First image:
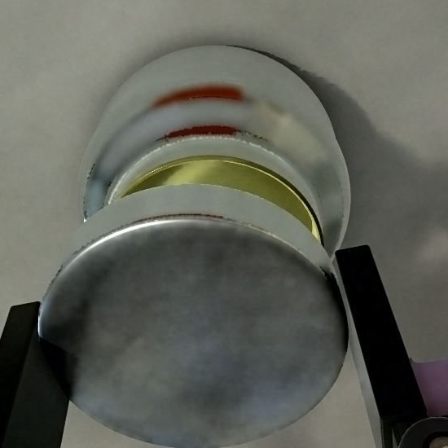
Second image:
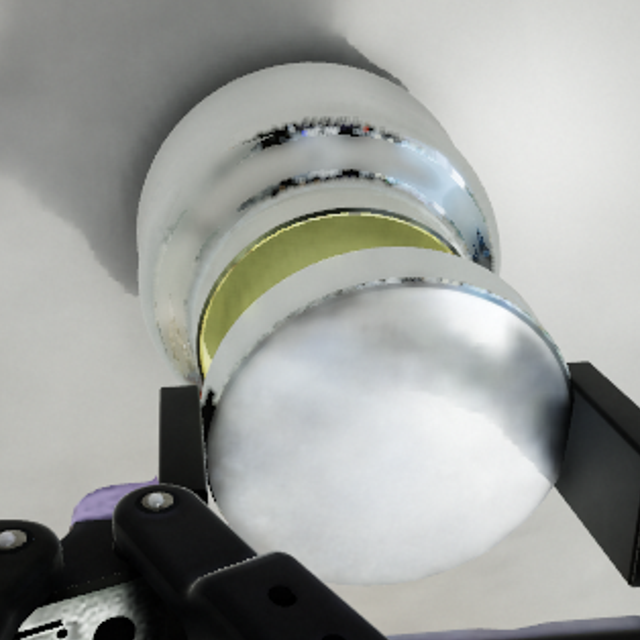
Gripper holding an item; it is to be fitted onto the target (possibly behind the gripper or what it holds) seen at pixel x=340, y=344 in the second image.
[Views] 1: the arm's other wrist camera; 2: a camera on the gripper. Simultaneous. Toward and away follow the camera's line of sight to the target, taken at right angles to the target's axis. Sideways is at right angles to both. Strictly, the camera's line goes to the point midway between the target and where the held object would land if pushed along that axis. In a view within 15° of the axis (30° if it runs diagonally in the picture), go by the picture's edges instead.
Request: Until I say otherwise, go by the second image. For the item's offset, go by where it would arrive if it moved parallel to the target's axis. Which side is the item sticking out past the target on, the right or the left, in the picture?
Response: right
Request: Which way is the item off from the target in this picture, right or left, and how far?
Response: Right, 2 mm
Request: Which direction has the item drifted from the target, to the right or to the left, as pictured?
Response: It has drifted to the right.
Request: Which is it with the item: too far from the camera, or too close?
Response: Too far from the camera, 2 mm.
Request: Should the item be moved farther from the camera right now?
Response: No
